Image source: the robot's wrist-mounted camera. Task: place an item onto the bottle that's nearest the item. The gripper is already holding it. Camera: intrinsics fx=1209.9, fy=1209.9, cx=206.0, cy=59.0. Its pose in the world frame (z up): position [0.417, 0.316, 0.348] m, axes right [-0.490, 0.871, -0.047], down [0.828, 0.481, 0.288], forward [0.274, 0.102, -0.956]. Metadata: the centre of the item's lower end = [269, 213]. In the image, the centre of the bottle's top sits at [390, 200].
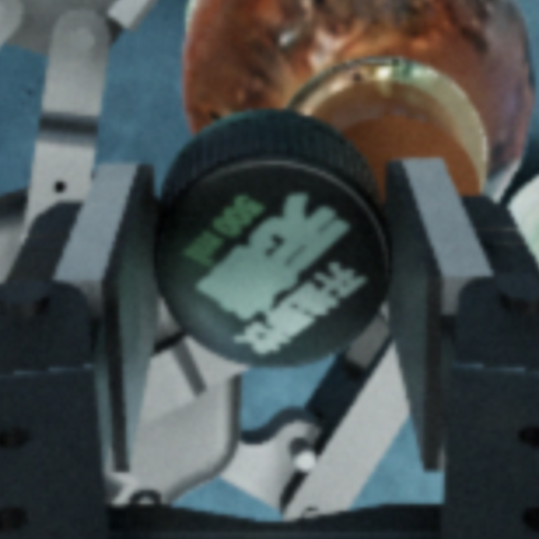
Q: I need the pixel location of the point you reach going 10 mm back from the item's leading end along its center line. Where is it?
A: [269, 244]
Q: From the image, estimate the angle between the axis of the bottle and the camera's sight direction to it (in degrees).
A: 24°
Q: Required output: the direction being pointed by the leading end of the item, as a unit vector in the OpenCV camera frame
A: [0.05, -0.29, 0.96]
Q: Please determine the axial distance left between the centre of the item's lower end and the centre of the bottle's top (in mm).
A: 3.7 mm
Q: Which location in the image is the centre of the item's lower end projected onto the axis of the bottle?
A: [393, 211]
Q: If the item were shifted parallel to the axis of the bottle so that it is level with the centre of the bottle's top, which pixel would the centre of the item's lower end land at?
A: [269, 202]
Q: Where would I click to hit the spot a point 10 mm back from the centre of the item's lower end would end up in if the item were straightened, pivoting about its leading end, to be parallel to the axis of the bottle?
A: [269, 244]
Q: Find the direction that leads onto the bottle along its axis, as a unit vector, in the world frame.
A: [0.00, 0.00, -1.00]
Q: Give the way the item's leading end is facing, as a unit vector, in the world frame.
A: [0.00, 0.00, -1.00]
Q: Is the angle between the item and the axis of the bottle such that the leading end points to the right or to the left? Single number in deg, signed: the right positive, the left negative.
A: 0
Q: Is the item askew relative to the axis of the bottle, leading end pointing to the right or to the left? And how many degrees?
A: 0°
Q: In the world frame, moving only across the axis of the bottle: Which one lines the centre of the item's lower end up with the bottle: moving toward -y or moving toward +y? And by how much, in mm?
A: +y, 14.4 mm
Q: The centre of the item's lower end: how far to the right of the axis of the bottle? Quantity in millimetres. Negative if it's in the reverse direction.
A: -16.8
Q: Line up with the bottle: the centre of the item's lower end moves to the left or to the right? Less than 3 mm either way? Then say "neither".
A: right
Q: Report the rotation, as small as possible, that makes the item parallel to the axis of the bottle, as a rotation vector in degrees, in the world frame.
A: [0, 0, 0]
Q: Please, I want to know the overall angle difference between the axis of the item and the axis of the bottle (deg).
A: 0°
